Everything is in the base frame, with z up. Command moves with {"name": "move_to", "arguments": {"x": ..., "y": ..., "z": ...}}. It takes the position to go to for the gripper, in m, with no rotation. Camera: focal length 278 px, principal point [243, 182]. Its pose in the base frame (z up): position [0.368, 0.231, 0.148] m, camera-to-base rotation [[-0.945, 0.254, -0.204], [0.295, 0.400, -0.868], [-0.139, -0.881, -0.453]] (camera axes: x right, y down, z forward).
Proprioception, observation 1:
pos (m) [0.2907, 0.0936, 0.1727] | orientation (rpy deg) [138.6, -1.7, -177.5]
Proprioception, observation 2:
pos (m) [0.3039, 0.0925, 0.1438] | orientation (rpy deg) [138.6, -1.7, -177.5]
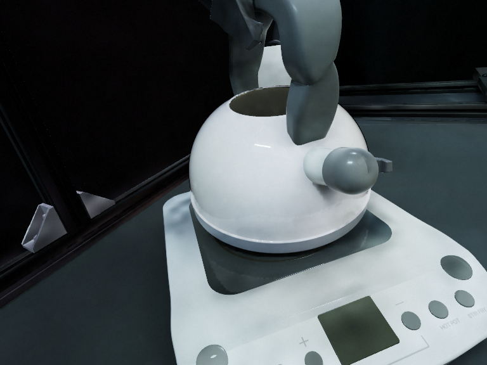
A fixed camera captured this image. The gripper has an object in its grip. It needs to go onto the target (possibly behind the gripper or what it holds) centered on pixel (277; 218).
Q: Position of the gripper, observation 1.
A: [0.2907, 0.0936, 0.1727]
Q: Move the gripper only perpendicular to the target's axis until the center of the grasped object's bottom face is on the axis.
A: {"name": "move_to", "arguments": {"x": 0.3132, "y": 0.1124, "z": 0.1438}}
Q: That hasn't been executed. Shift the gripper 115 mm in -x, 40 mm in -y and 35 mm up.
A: {"name": "move_to", "arguments": {"x": 0.1889, "y": 0.0525, "z": 0.1788}}
